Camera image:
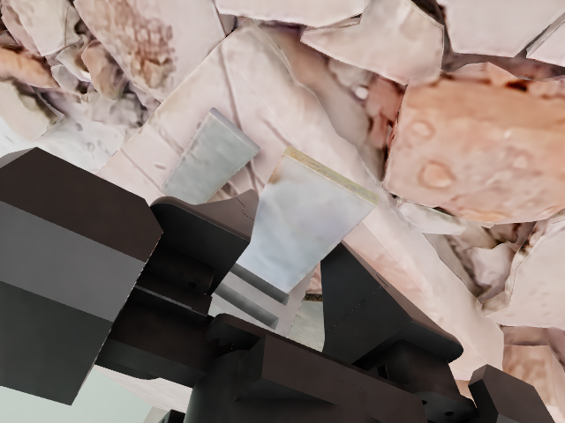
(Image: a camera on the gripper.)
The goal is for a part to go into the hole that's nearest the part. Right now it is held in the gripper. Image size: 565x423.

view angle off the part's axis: 29°
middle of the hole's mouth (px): (258, 282)
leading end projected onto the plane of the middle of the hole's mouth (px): (253, 278)
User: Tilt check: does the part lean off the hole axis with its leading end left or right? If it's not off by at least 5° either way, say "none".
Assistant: none
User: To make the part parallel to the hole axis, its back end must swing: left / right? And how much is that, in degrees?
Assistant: 1° right
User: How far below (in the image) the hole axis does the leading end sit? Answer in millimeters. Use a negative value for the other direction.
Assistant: -2.2
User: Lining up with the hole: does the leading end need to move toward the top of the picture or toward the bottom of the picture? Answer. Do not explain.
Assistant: down
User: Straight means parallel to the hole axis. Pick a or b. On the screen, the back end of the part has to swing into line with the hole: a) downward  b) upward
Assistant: b
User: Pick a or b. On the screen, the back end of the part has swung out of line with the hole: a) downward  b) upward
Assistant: a
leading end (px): (258, 271)
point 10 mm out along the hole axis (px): (263, 276)
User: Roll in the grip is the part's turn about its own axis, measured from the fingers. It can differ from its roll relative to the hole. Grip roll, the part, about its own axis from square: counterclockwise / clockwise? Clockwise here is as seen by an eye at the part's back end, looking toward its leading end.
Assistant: clockwise
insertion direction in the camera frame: [-0.37, 0.56, 0.74]
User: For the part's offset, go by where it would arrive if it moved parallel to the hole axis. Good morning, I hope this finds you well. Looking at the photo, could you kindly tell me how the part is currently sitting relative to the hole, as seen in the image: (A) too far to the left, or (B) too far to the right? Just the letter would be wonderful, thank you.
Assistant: A
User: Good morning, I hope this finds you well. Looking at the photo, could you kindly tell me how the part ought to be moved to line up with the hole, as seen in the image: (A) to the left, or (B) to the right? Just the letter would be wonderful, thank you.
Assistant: B
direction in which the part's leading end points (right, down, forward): [-0.35, 0.54, 0.77]
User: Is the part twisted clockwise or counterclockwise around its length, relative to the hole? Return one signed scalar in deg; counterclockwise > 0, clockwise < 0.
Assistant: 1
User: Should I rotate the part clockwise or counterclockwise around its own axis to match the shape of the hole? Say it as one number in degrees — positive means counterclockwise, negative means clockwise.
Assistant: -1
